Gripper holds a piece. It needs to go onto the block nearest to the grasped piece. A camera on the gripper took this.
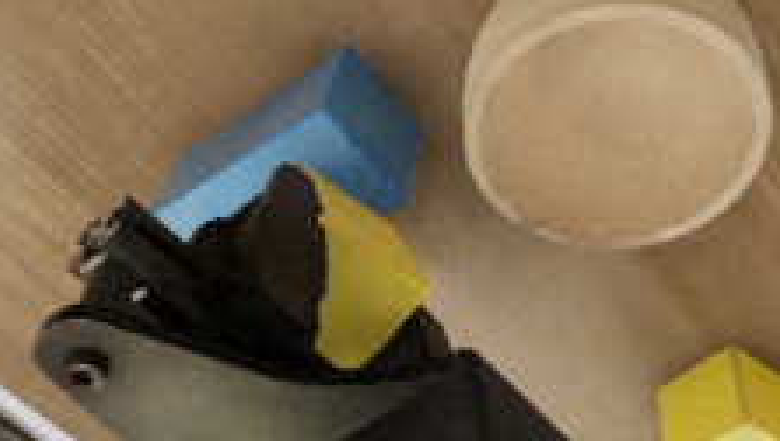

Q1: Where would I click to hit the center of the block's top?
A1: (267, 213)
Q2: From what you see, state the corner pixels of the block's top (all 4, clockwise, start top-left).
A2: (139, 221), (322, 107), (408, 203), (222, 297)
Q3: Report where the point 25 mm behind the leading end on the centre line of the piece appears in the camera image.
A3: (327, 300)
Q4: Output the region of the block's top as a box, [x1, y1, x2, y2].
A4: [139, 107, 408, 297]
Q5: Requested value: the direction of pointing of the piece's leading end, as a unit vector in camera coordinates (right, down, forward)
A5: [-0.21, -0.43, 0.88]
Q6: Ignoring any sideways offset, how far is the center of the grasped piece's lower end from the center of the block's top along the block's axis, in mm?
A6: 9.2 mm
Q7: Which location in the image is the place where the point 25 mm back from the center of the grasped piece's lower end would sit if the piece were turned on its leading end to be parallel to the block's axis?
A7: (279, 323)
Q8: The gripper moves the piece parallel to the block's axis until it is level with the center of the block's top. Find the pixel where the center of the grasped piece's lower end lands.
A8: (316, 216)
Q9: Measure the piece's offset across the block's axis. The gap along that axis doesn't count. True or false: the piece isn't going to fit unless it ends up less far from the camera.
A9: False
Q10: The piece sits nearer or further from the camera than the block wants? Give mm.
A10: Nearer, 4.5 mm.
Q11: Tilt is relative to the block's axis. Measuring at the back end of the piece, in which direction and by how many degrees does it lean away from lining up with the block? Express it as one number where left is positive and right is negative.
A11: -16°
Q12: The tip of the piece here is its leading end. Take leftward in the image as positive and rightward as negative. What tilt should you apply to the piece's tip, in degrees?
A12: -16°
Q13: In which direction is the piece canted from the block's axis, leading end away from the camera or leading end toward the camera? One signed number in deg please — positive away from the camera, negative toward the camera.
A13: 21
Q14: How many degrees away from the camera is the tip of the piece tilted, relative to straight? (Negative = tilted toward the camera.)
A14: 21°
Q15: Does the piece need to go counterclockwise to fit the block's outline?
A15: No
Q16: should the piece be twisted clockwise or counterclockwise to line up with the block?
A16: clockwise
